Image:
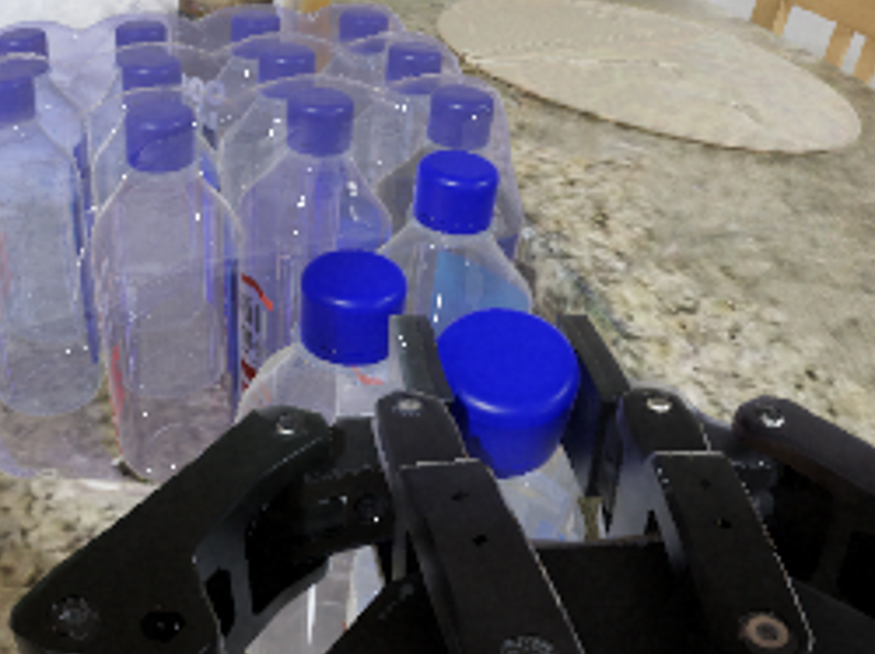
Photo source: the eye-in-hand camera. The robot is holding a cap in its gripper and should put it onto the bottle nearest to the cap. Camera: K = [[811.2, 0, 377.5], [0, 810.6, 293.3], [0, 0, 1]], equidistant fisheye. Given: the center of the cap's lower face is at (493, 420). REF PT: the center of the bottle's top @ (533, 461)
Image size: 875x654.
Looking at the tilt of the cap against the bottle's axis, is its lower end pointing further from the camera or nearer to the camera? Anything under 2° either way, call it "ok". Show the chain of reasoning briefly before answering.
If it were straight, the cap would be seen about 48° from end-on
It's seen about 37° from end-on
Its tail end leans 48 - 37 = 11° nearer to the camera, so its lower end points further from the camera
Answer: further
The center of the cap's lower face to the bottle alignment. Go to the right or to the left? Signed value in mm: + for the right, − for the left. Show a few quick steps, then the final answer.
Lower end at (493, 420), bottle at (533, 461)
Gap along the axis ≈ 7.4 mm
Pushed straight on, it lands at (486, 445)
Its miss has a component of 48.8 px to the left
Scale that way ≈ 4.72 px/mm
Offset = 48.8 / 4.72 = 10.3 mm
Answer: 10.3
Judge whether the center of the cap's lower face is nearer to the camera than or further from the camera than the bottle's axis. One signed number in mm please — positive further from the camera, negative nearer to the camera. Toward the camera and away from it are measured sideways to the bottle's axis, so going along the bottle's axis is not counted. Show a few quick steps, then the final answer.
Lower end at (493, 420), bottle at (533, 461)
Gap along the axis ≈ 7.4 mm
Pushed straight on, it lands at (486, 445)
Its miss has a component of 3.5 px further from the camera
Scale that way ≈ 3.27 px/mm
Offset = 3.5 / 3.27 = 1.1 mm
Answer: 1.1
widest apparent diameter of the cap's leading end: 141 px
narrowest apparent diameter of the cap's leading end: 113 px
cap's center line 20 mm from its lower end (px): (507, 357)
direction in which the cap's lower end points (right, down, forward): [-0.03, 0.71, 0.71]
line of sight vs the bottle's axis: 46°
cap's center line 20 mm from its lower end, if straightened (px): (511, 343)
